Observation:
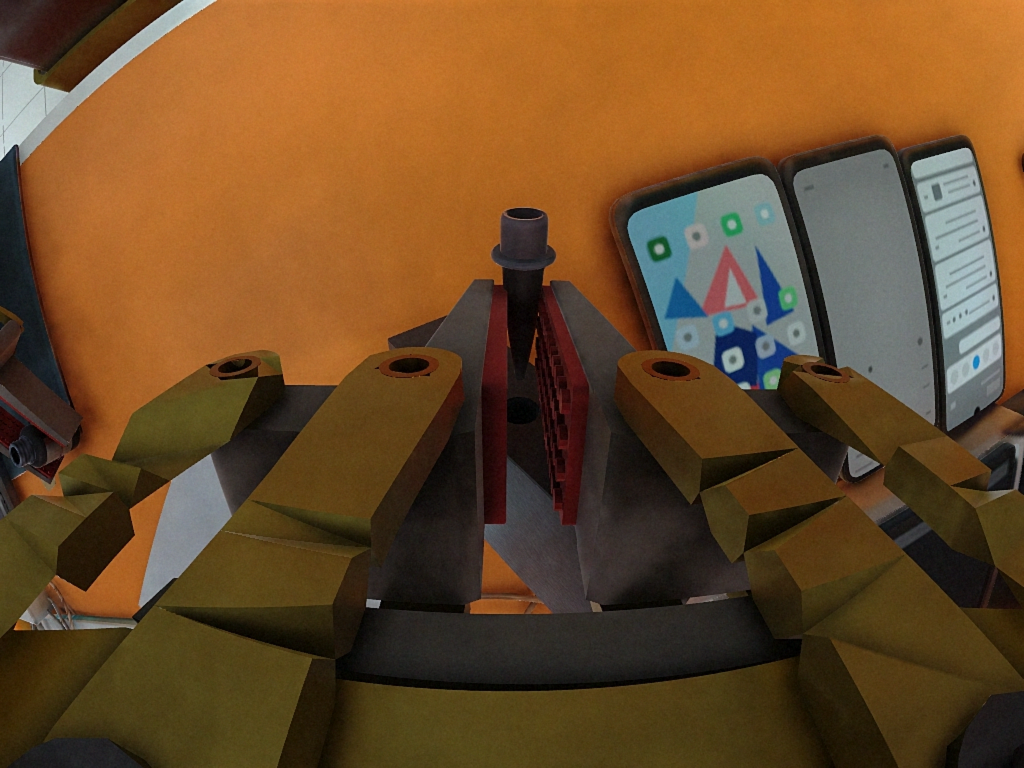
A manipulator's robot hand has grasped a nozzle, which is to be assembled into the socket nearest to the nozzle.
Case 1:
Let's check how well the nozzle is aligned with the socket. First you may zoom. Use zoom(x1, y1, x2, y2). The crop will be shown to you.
zoom(380, 230, 620, 470)
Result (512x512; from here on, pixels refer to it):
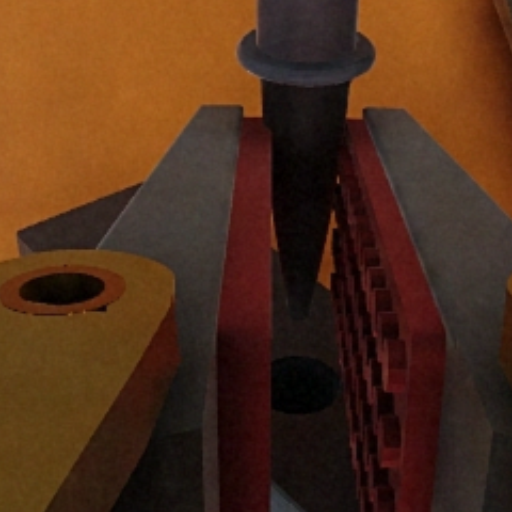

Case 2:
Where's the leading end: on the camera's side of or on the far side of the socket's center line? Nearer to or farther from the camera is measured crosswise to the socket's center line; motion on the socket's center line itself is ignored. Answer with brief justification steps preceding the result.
Leading end at (299, 316), socket at (297, 384)
Gap along the axis ≈ 5.6 mm
Pushed straight in, it lands at (298, 353)
Its miss has a component of 31.2 px away from the camera
Scale that way ≈ 5.68 px/mm
Offset = 31.2 / 5.68 = 5.5 mm
So: Far side

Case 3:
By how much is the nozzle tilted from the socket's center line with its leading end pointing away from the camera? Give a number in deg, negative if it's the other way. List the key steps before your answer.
If it were straight, the nozzle would be seen about 51° from end-on
It's seen about 53° from end-on
Its back end leans 53 - 51 = 2° away from the camera, so its leading end points towards the camera
So: -2

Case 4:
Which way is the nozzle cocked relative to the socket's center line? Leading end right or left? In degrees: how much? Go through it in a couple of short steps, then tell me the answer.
Leading end at (299, 316)
30 mm back along its center line: (305, 76)
If it were straight, that would be at (304, 78)
The difference has a component of 0.6 px right
At about 10.12 px/mm, that's 0.6 / 10.12 = 0.1 mm
Its back end leans asin(0.1 / 30) = 0° that way
So: 0°

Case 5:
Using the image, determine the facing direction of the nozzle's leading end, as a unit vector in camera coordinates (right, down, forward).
[-0.01, 0.79, 0.62]

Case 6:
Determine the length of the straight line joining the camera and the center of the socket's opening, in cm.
11.7 cm

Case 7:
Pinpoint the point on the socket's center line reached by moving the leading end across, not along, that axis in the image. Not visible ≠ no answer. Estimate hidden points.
(298, 347)
